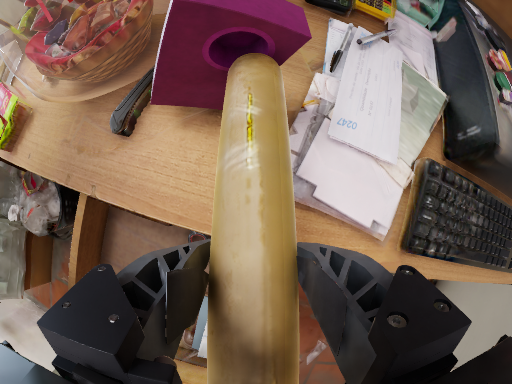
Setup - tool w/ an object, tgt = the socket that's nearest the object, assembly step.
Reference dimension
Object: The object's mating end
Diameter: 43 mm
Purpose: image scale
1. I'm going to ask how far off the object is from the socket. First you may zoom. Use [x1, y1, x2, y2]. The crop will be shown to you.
[70, 0, 360, 290]
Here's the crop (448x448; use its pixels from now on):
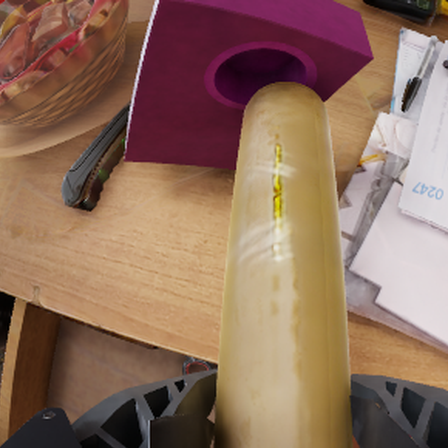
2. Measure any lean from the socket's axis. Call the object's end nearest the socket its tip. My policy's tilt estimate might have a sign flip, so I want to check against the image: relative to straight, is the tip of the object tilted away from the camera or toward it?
The tip is tilted away from the camera.
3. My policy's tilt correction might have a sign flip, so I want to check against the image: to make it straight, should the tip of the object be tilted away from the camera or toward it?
The tip should be tilted toward the camera.
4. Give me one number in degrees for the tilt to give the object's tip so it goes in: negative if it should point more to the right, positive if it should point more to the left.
+4°
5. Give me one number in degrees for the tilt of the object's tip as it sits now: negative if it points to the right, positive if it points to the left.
-4°
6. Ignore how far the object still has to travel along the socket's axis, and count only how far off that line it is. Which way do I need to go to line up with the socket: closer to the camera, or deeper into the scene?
Closer to the camera.
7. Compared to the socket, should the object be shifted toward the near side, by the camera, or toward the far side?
Toward the near side, 19 mm.
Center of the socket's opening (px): (260, 79)
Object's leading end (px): (286, 113)
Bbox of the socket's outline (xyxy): [213, 48, 307, 105]
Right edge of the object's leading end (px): (324, 113)
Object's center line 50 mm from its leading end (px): (285, 182)
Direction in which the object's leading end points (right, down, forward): [0.00, -0.92, 0.40]
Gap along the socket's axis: 0.9 cm
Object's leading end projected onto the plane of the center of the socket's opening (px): (284, 100)
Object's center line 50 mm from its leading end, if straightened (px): (294, 200)
